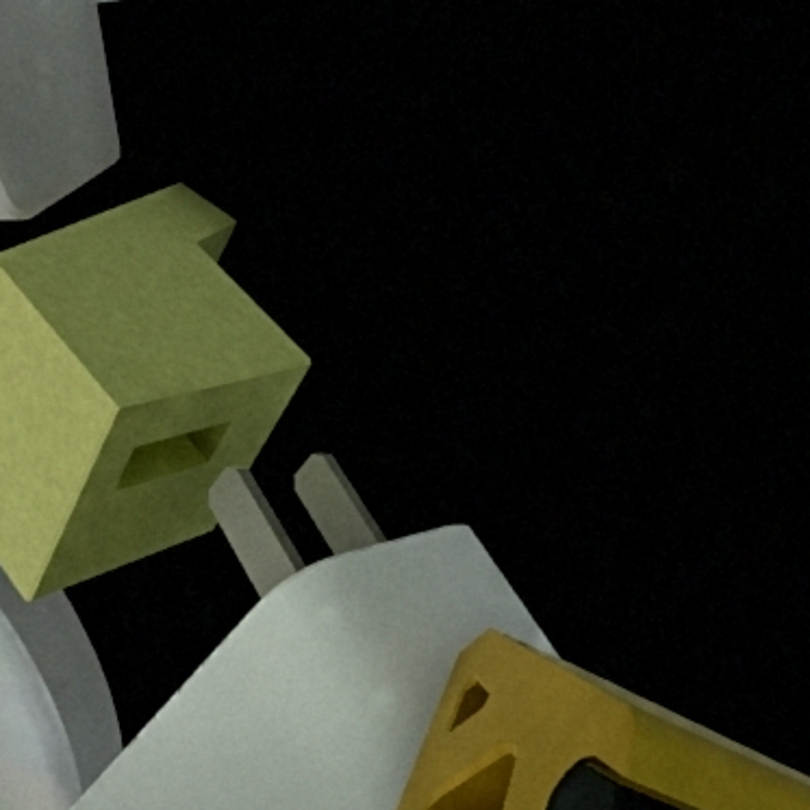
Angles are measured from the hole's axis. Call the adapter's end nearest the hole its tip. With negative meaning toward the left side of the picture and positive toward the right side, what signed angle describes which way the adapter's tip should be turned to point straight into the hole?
-10°
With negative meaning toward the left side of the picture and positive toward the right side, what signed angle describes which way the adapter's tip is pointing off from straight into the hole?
+10°
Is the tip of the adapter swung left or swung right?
It's swung right.
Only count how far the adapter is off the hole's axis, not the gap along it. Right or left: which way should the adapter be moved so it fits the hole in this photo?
left
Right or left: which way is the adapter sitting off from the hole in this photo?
right
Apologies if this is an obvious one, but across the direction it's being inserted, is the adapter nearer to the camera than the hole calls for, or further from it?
nearer
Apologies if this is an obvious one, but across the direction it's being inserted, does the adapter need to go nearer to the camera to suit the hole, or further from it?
further
